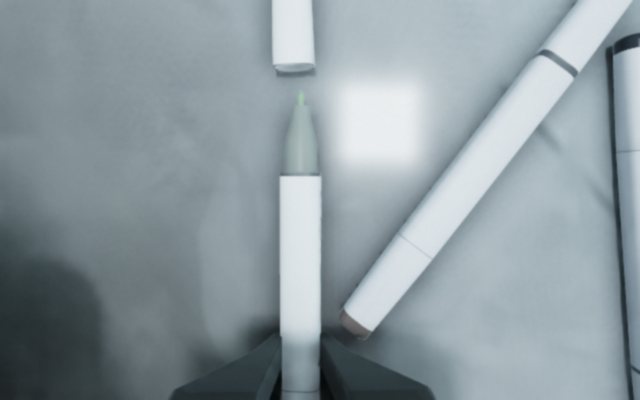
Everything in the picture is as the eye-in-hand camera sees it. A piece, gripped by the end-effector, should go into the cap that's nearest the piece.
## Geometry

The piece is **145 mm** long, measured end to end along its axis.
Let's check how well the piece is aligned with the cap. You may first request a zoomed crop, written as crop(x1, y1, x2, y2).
crop(230, 10, 390, 170)
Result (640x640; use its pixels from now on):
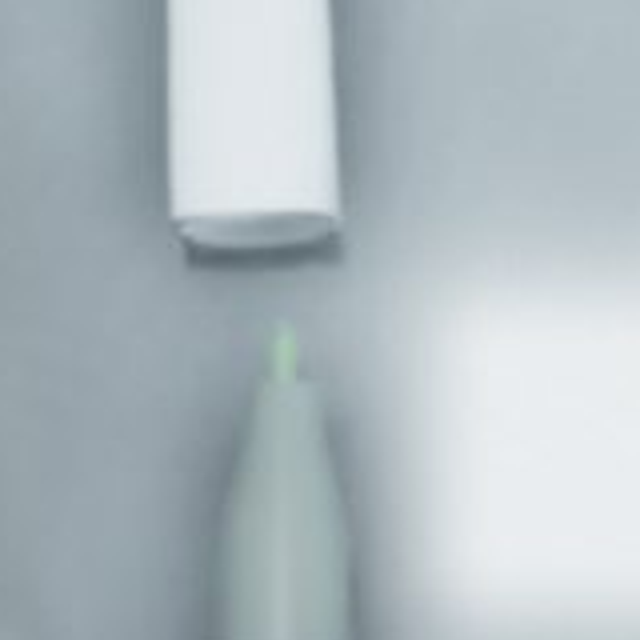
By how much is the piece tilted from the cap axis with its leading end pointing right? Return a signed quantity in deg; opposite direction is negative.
2
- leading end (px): [284, 318]
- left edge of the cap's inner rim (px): [186, 234]
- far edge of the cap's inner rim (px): [258, 248]
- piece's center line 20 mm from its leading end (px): [283, 543]
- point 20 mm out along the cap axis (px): [264, 459]
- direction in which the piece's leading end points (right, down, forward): [0.00, -1.00, -0.05]
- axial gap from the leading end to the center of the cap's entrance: 8 mm
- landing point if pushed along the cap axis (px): [281, 231]
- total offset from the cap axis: 2 mm
